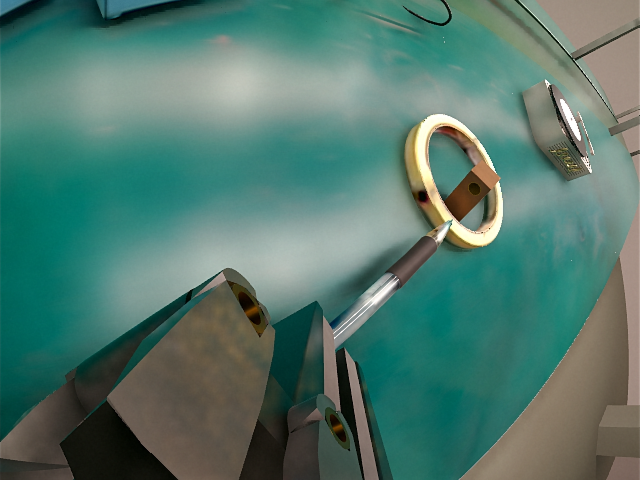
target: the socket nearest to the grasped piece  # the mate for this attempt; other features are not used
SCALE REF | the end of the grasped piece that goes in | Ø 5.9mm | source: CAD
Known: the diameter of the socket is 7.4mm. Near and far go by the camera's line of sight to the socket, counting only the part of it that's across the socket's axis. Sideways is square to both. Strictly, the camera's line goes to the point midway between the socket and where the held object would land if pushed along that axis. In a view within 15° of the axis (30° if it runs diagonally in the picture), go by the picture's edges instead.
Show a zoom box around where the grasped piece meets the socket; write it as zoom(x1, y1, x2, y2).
zoom(410, 150, 510, 250)
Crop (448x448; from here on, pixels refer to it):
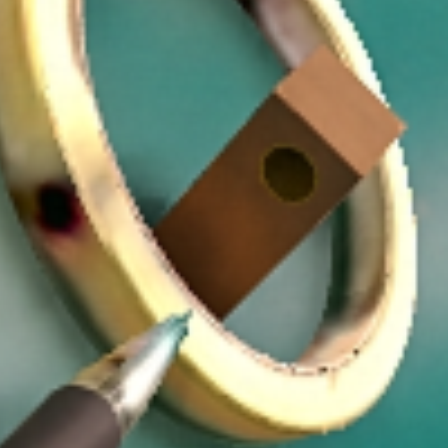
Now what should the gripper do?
Shift the grasped piece 3.0 mm up in the image and 8.2 mm closer to the camera. Then guide it straight in.
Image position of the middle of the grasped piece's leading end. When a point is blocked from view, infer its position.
(190, 312)
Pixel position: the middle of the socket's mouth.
(288, 174)
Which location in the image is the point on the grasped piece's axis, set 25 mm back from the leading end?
(90, 416)
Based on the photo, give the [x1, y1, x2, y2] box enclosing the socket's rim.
[262, 146, 315, 201]
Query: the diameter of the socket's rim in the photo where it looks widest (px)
59 px
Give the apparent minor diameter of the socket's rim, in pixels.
48 px
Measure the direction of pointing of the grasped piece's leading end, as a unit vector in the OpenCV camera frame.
[0.70, -0.48, 0.53]
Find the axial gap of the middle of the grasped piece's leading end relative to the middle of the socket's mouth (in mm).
24.3 mm
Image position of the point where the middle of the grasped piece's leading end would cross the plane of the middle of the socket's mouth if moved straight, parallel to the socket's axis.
(269, 229)
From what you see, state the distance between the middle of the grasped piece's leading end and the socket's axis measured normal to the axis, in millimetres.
8.8 mm
